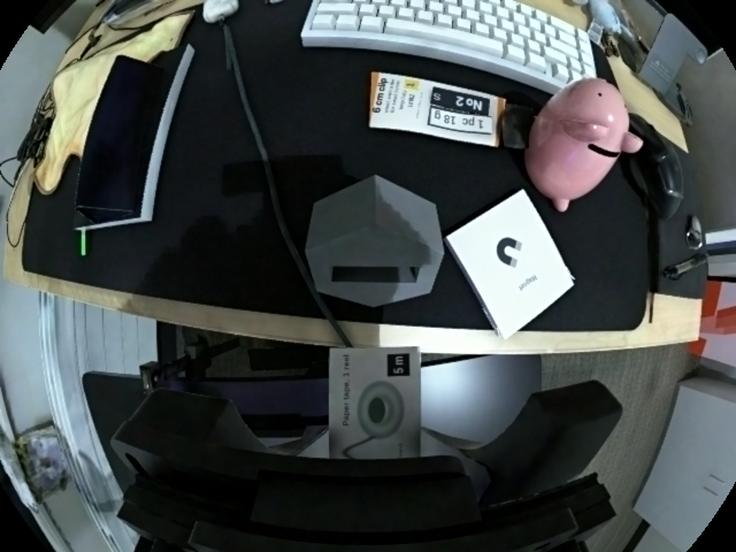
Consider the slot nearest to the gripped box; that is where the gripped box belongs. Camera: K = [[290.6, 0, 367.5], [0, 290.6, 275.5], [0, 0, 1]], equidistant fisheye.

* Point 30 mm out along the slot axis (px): (373, 324)
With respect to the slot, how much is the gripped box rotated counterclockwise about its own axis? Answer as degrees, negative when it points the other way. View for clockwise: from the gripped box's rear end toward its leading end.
2
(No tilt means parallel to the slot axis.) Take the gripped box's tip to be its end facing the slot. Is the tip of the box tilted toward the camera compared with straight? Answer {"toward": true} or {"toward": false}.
{"toward": true}
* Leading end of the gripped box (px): (374, 348)
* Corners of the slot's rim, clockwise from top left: (328, 265), (420, 267), (416, 282), (331, 281)
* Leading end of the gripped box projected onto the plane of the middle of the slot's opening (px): (375, 291)
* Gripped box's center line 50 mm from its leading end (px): (375, 436)
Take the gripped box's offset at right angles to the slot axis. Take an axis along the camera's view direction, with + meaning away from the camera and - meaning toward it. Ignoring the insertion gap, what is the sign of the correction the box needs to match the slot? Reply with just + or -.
-
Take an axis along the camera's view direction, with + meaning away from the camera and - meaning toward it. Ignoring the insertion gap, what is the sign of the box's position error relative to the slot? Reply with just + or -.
+
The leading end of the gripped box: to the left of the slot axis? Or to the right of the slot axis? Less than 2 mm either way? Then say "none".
none
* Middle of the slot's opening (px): (374, 274)
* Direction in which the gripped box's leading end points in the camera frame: [0.00, -0.94, 0.34]
